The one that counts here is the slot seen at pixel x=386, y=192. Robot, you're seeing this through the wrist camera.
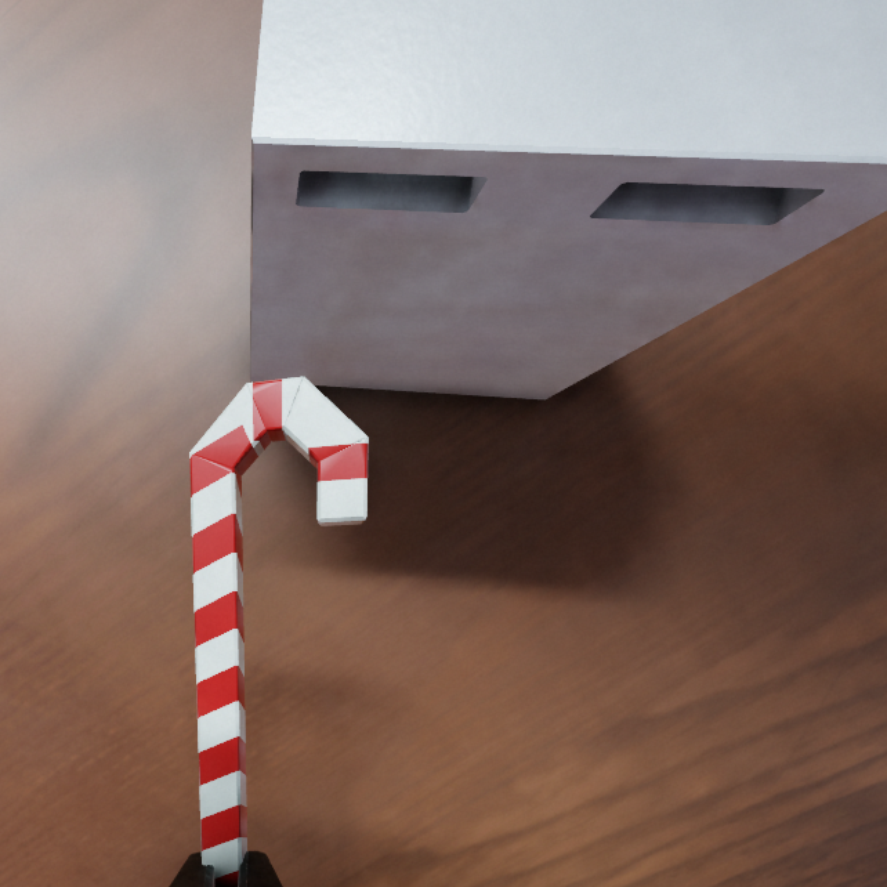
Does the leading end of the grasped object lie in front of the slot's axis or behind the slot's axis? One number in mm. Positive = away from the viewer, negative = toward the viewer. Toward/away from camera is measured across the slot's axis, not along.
-11.5
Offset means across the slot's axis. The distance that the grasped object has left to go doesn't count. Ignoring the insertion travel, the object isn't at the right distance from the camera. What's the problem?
It's too close to the camera.
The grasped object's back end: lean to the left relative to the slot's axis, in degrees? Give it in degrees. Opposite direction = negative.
-6.7
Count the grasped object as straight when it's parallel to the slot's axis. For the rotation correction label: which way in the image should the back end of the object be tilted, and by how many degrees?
Left, 6.7°
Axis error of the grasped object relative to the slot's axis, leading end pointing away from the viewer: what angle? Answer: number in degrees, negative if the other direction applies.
0.9
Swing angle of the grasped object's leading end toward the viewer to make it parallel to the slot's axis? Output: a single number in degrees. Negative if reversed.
0.9
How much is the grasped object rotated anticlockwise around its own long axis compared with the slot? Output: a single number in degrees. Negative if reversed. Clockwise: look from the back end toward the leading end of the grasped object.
8.8
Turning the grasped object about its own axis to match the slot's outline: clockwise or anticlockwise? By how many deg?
8.8° clockwise
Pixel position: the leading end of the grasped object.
[277, 386]
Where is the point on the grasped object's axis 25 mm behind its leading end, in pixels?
[277, 567]
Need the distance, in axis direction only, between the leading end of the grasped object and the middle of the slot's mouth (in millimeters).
30.1
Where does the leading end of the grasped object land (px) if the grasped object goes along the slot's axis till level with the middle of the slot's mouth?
[303, 135]
